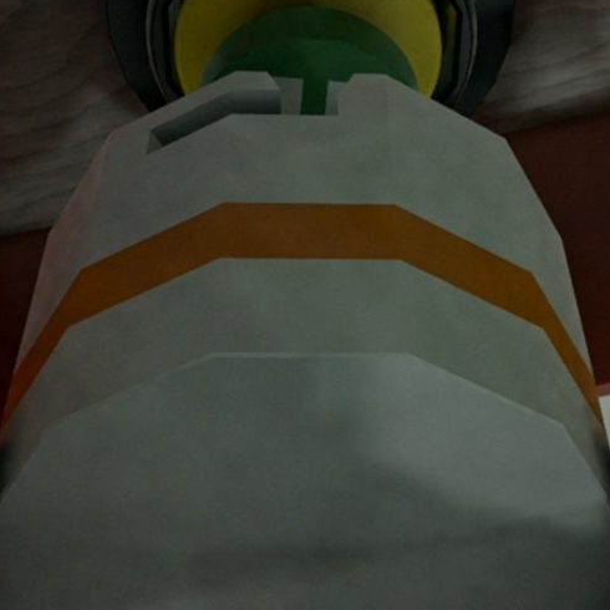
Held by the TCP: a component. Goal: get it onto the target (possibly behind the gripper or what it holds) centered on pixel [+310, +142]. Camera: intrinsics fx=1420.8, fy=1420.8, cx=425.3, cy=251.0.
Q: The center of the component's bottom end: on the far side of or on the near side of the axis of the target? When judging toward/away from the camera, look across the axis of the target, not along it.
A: Far side
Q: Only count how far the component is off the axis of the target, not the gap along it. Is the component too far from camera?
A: Yes
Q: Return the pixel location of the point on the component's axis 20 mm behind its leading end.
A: x=307, y=397
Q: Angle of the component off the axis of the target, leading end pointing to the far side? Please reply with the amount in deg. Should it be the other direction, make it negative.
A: -1
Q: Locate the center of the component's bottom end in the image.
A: x=308, y=288
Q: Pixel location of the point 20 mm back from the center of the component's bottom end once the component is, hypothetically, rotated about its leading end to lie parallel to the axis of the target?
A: x=309, y=395
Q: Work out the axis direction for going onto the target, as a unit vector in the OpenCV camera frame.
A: [-0.07, -0.59, 0.81]
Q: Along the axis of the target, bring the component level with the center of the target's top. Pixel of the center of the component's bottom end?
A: x=307, y=151
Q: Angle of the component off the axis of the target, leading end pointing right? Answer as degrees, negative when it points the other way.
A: 0
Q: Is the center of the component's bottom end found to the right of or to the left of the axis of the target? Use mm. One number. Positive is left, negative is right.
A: 0.4
